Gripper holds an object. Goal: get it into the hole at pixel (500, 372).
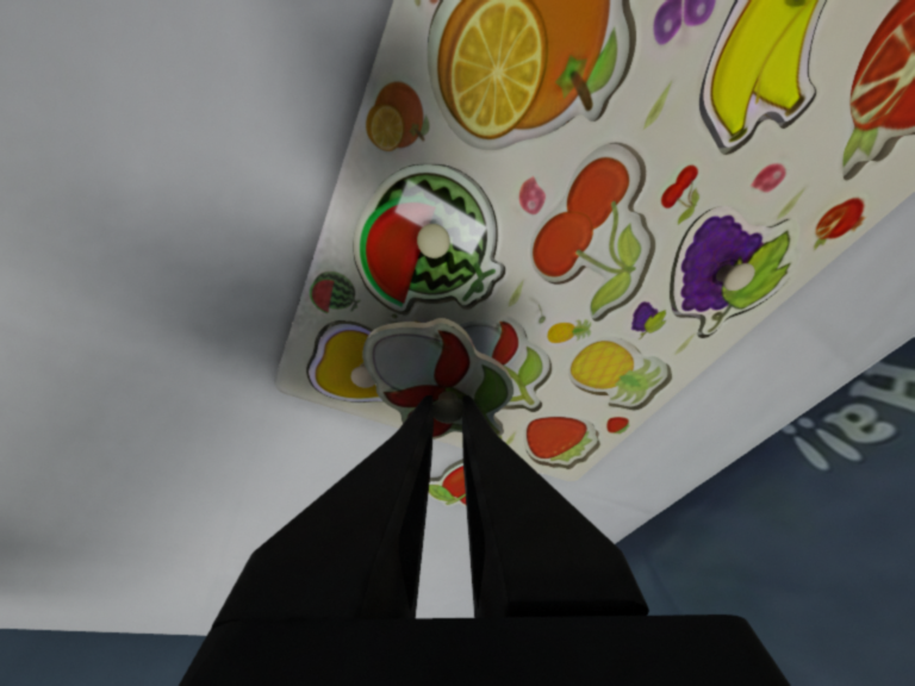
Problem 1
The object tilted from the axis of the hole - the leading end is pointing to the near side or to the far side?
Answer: near side

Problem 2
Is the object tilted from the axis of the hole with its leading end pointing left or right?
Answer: right

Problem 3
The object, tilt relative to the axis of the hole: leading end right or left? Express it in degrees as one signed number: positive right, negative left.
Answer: 6

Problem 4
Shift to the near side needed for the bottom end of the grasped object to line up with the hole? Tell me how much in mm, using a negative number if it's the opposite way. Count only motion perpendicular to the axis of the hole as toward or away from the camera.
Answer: -24.0
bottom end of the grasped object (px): (445, 386)
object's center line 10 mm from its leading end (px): (444, 403)
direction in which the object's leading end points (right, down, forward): [-0.01, -0.57, 0.82]
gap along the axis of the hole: 30.0 mm
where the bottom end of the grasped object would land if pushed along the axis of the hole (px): (442, 350)
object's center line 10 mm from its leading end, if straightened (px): (446, 401)
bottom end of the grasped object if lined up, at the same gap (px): (515, 409)
